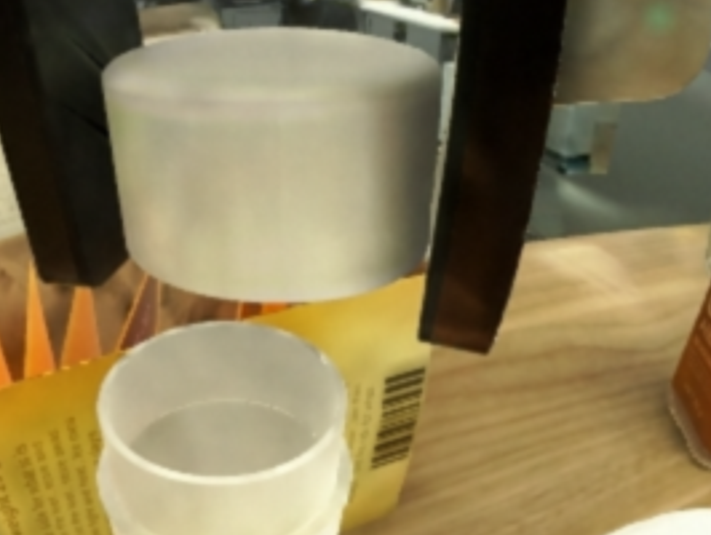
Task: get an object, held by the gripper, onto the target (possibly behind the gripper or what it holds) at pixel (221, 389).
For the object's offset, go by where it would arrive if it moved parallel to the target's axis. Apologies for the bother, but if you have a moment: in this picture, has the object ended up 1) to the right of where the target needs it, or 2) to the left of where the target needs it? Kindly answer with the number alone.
1
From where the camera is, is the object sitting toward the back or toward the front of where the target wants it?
back
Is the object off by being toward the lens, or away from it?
Away from the lens, 6.2 mm.
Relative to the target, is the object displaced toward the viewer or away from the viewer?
Away from the viewer
